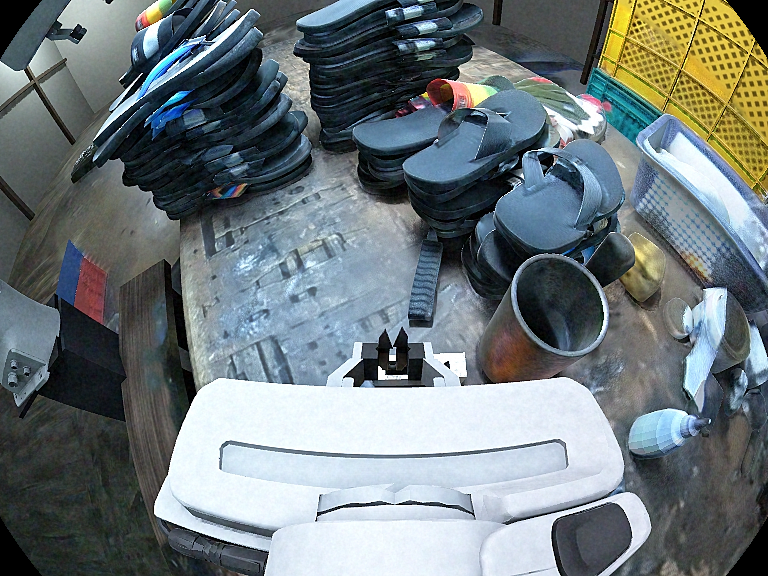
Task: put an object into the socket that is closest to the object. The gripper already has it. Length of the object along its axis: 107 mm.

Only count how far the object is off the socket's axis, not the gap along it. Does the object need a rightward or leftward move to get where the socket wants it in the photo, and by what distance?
Rightward, 5.7 mm
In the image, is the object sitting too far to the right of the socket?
No
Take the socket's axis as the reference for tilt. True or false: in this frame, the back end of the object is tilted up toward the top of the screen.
False
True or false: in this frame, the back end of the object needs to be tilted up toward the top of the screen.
True
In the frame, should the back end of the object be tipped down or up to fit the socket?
up
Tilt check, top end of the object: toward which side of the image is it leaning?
Right
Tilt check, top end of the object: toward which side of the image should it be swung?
Left
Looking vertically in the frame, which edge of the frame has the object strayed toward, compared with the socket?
The bottom edge
